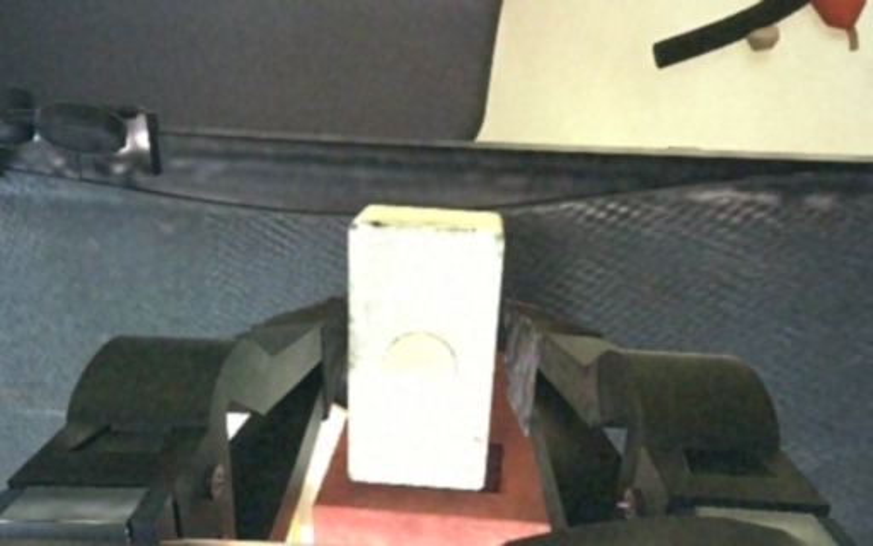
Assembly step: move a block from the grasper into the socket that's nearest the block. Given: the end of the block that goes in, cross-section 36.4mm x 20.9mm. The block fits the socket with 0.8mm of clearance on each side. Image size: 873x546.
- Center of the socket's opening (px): [439, 462]
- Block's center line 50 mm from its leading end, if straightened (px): [424, 296]

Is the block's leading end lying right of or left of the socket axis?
Left

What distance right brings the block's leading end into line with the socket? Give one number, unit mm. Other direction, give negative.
5.7

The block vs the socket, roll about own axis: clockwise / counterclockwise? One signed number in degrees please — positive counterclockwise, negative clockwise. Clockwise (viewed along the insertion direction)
0
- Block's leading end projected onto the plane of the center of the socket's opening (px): [419, 473]
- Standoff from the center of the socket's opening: 3.4 mm
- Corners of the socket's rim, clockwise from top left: [380, 435], [503, 444], [507, 494], [367, 483]

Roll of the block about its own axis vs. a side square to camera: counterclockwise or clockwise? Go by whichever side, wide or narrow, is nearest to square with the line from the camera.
Clockwise
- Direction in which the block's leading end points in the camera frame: [-0.03, 0.95, 0.30]
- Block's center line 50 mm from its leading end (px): [423, 294]

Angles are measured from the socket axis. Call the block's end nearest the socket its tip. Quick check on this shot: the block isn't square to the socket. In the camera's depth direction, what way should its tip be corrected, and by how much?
Away from the camera, 2°

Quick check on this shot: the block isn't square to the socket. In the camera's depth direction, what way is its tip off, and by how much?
Toward the camera, 2°

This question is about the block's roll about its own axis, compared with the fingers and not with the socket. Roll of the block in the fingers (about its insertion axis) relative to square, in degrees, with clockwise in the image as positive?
4°
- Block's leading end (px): [419, 462]

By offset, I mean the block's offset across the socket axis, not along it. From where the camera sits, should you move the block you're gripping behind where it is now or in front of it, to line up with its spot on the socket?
Behind
